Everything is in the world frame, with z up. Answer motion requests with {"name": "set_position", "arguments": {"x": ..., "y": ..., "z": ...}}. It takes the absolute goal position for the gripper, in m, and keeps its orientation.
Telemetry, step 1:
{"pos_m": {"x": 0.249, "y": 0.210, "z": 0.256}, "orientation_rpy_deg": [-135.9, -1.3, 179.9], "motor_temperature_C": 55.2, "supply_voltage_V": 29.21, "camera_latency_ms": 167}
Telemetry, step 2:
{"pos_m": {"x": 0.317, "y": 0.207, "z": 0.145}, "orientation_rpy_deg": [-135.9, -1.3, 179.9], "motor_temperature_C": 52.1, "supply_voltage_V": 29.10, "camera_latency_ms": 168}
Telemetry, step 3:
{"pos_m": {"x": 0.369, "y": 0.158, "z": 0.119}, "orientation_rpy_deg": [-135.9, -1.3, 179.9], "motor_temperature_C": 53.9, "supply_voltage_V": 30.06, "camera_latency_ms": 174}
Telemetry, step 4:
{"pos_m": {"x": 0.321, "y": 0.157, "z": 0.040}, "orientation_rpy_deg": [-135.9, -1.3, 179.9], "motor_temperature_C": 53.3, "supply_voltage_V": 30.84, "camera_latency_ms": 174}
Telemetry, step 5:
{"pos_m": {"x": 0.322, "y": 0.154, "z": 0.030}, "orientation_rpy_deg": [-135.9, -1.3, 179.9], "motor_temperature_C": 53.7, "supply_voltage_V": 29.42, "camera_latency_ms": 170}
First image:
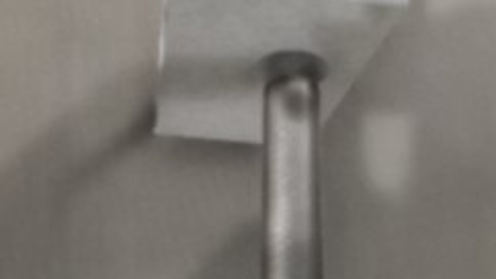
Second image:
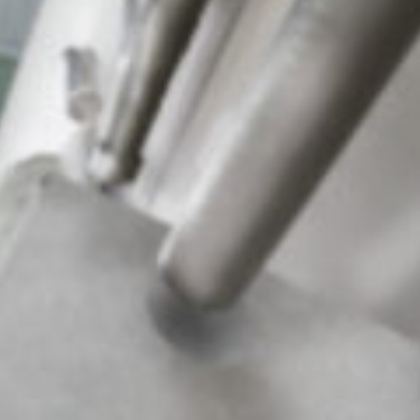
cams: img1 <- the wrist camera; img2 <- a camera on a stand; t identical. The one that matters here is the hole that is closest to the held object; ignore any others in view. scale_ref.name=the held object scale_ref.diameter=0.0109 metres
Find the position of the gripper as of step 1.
{"x": 0.249, "y": 0.210, "z": 0.256}
